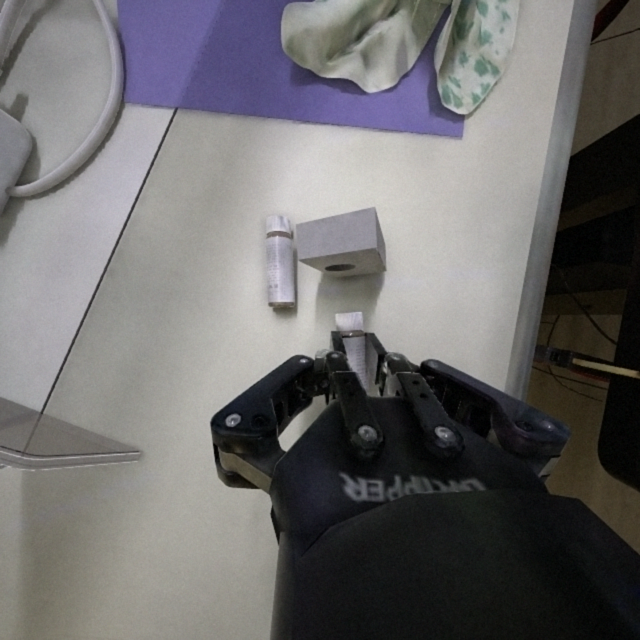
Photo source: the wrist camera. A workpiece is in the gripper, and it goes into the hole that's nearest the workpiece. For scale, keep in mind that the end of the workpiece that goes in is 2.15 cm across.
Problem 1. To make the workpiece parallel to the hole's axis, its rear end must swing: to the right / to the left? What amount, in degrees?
Left, 1 degree
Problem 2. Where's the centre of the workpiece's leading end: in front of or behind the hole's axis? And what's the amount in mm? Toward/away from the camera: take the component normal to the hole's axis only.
Unclear from this view: somewhere between 2.0 mm in front and 14.0 mm behind. A closer look or another angle would help.
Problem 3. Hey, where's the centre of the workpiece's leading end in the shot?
[348, 313]
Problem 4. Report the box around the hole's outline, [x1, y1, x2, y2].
[324, 264, 355, 271]
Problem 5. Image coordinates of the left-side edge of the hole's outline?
[324, 269]
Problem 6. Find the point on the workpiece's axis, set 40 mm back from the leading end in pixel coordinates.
[352, 363]
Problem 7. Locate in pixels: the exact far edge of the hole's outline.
[340, 271]
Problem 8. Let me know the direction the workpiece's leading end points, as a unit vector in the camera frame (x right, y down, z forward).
[-0.07, -1.00, 0.01]
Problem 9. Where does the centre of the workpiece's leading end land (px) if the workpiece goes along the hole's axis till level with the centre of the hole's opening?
[346, 269]
